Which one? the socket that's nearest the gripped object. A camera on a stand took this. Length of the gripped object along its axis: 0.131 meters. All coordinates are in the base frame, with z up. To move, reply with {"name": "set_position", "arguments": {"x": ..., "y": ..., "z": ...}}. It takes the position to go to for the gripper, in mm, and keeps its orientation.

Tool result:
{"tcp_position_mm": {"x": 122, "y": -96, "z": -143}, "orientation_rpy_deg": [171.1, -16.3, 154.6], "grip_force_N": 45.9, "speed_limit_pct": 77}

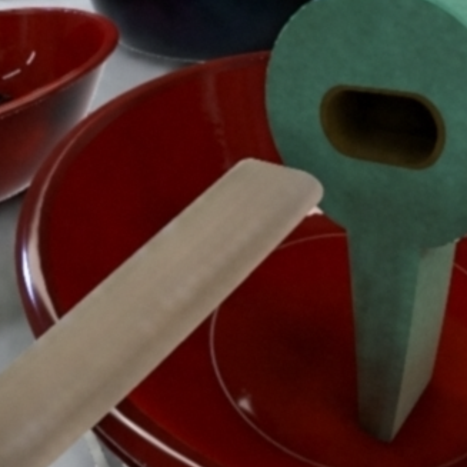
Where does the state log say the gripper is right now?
{"x": 122, "y": -96, "z": -143}
